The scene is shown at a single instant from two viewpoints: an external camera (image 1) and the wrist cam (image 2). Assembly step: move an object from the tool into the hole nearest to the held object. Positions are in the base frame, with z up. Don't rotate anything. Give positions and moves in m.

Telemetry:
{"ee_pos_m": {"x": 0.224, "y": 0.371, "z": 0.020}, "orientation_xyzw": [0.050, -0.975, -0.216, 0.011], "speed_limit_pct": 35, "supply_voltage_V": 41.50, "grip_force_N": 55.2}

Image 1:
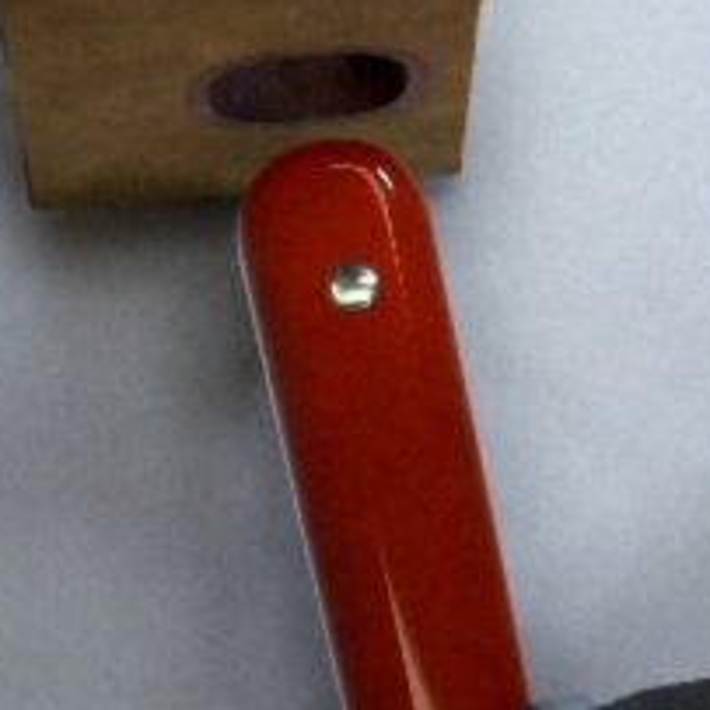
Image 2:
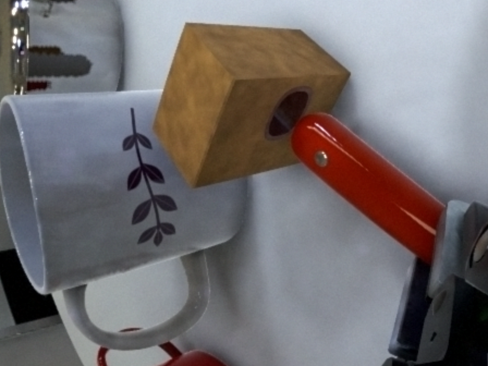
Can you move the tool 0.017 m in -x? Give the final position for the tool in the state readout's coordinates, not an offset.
{"x": 0.207, "y": 0.371, "z": 0.020}
